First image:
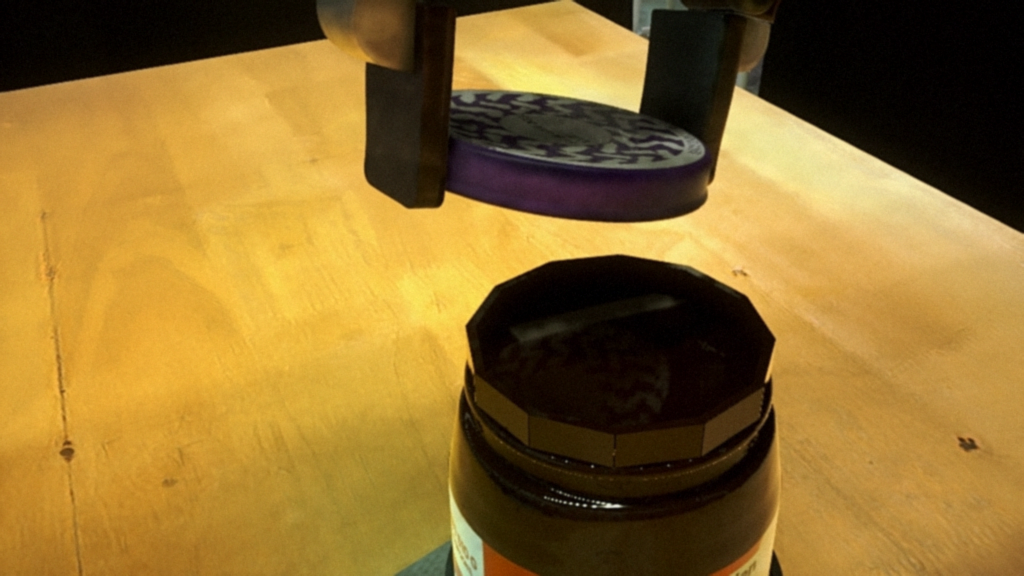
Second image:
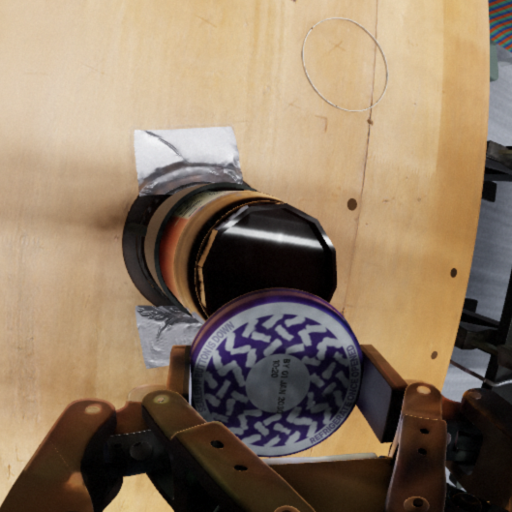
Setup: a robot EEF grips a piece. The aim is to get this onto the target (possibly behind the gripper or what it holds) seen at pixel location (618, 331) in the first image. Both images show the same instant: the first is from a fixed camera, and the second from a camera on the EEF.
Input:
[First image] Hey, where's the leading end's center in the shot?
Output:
(549, 169)

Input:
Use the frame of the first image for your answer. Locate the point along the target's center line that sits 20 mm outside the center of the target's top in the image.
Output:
(622, 243)

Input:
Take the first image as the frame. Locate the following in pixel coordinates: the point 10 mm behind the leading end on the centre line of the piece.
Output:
(557, 123)

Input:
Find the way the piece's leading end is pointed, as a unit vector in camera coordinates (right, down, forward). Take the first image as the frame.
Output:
[-0.14, 0.92, 0.38]

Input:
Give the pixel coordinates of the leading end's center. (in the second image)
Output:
(274, 373)

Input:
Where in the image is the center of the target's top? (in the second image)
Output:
(273, 277)

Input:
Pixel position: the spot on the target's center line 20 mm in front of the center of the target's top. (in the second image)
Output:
(294, 286)

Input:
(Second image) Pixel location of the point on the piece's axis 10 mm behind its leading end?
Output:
(278, 385)

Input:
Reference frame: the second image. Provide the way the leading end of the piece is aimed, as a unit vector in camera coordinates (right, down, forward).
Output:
[0.01, -0.31, 0.95]

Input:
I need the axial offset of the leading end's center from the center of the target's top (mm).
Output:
20.5 mm

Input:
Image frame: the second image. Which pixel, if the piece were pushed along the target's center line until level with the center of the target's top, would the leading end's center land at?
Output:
(256, 355)

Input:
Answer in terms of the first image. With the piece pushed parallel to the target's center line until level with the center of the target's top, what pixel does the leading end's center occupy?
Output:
(550, 252)

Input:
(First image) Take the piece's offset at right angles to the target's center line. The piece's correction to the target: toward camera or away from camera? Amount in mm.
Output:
Toward camera, 30.4 mm.

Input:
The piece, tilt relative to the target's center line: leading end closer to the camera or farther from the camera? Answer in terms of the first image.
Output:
Closer

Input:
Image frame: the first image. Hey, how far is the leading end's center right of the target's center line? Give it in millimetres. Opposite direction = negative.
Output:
-14.6

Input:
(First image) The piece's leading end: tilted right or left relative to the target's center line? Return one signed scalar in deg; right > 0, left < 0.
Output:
-9

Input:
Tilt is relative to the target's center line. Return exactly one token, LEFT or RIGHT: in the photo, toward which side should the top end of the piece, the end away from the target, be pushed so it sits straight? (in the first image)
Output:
LEFT

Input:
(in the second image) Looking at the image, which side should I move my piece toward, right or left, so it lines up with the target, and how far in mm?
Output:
Right, 6.4 mm

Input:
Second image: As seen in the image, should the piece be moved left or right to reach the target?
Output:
Right
